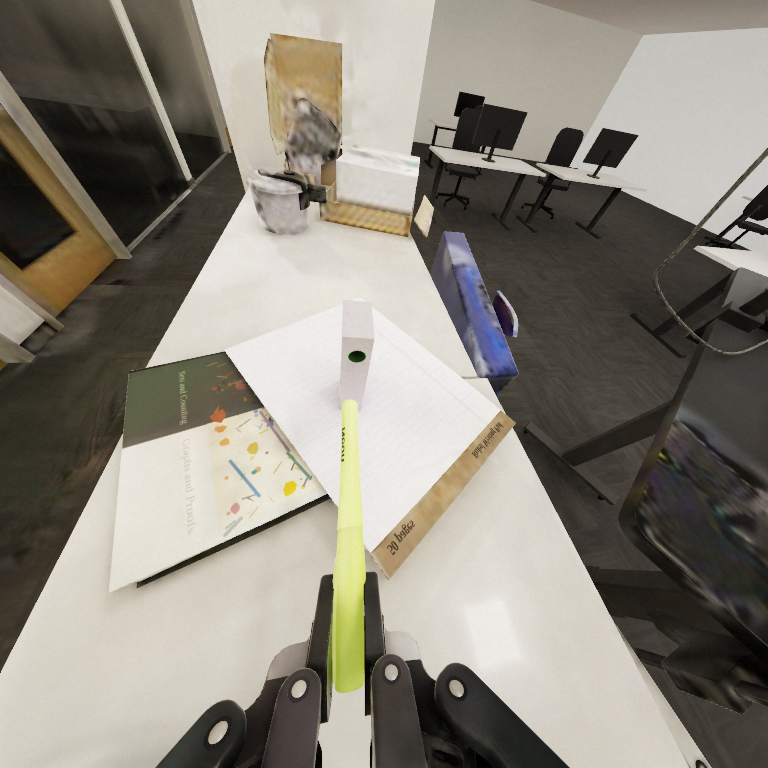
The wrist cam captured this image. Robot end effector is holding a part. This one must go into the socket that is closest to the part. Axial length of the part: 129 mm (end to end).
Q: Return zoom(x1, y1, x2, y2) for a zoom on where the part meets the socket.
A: zoom(230, 310, 410, 490)
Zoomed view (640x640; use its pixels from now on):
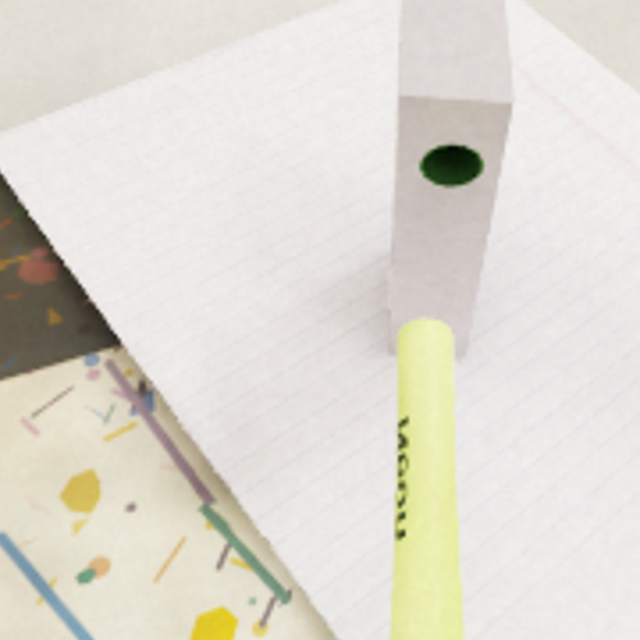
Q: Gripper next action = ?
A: Shift the part 6.2 mm right and 1.1 mm away from the camera. Then push it straight in.
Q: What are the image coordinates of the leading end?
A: [425, 328]
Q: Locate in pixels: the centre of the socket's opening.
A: [451, 166]
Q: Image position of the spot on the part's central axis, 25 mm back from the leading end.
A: [424, 446]
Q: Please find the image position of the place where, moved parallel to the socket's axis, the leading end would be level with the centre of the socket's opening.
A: [424, 162]
